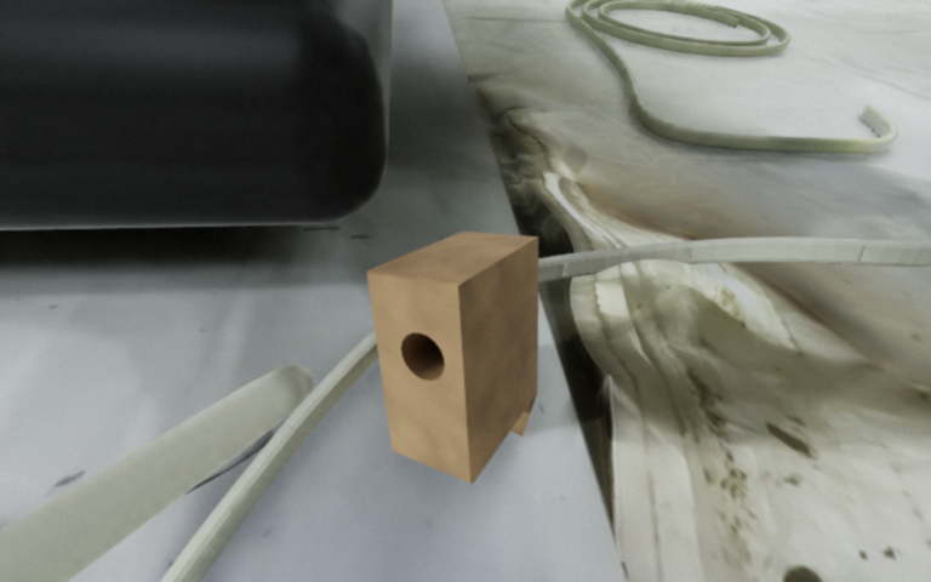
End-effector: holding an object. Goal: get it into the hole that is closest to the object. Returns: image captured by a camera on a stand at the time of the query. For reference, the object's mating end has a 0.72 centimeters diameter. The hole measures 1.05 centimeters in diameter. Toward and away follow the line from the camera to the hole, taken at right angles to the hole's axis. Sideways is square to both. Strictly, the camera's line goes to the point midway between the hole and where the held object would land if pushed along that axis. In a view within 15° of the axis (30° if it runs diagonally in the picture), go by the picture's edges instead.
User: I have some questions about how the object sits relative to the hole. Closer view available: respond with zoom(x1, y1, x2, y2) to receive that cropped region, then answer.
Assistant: zoom(140, 112, 610, 582)
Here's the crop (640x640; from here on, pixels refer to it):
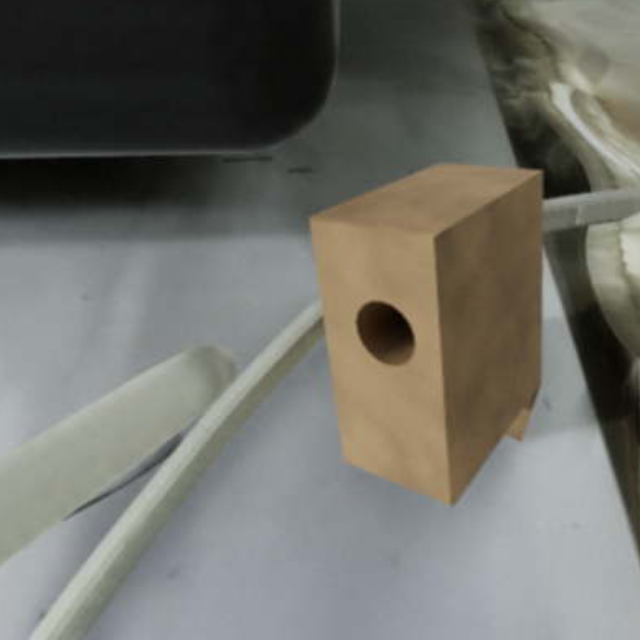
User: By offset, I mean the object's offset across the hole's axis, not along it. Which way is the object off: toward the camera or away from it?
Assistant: Away from the camera, 2 mm.
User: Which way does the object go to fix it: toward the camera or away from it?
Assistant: Toward the camera, 2 mm.
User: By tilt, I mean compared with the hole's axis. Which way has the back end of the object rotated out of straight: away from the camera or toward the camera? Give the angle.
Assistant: Toward the camera, 7°
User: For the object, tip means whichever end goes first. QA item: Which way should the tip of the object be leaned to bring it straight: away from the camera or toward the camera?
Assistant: The tip should be leaned 7° toward the camera.
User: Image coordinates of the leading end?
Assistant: (225, 359)
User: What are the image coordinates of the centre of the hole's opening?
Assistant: (384, 333)
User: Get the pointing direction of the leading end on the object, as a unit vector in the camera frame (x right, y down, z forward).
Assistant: [0.39, -0.31, 0.87]
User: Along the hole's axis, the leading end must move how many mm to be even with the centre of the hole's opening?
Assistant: 21 mm
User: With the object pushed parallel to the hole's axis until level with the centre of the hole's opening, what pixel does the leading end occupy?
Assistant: (342, 289)
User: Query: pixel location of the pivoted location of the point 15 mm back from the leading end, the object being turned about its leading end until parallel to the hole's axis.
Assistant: (99, 434)
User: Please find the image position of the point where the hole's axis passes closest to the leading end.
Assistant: (276, 416)
